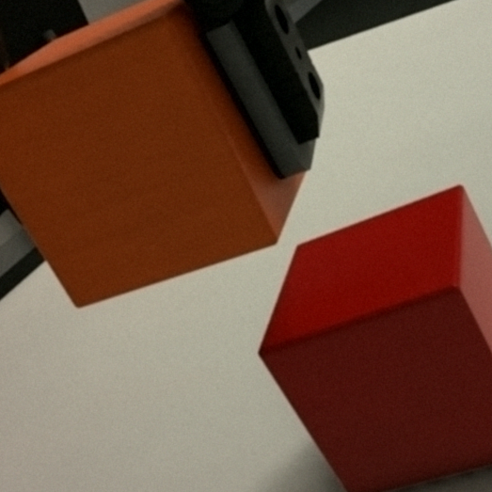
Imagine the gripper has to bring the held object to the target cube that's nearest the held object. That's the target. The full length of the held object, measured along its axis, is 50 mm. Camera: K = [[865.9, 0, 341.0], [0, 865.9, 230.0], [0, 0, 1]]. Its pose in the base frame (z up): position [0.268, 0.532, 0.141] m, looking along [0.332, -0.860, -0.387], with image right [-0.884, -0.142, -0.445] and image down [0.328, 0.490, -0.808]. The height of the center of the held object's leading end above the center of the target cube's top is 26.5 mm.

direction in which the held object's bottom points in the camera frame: [0.39, 0.84, 0.38]
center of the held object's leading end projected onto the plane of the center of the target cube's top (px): (258, 313)
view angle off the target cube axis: 65°
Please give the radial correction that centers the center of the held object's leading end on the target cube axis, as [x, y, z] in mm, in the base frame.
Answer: [-28.5, -7.2, 0.0]
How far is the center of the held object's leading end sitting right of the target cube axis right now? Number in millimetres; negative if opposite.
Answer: -28.9
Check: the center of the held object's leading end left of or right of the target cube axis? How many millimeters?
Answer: left, 28.9 mm
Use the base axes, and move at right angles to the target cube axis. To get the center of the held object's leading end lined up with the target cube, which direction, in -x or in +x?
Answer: -x
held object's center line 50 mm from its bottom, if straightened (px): (86, 37)
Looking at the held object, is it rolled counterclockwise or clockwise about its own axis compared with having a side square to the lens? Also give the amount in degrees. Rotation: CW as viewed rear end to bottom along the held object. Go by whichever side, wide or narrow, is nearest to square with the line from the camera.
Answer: clockwise, 26°
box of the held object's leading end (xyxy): [75, 152, 316, 312]
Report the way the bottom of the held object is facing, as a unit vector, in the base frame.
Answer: [0.06, 0.03, -1.00]
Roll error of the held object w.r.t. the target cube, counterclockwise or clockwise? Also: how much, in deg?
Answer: counterclockwise, 2°
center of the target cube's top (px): (365, 261)
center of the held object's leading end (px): (204, 226)
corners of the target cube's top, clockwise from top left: (295, 243), (462, 181), (457, 285), (254, 352)
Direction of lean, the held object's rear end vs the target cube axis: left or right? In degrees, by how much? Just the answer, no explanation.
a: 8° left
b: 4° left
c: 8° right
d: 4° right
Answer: d
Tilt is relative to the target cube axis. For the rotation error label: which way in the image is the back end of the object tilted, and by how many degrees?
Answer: Right, 4°
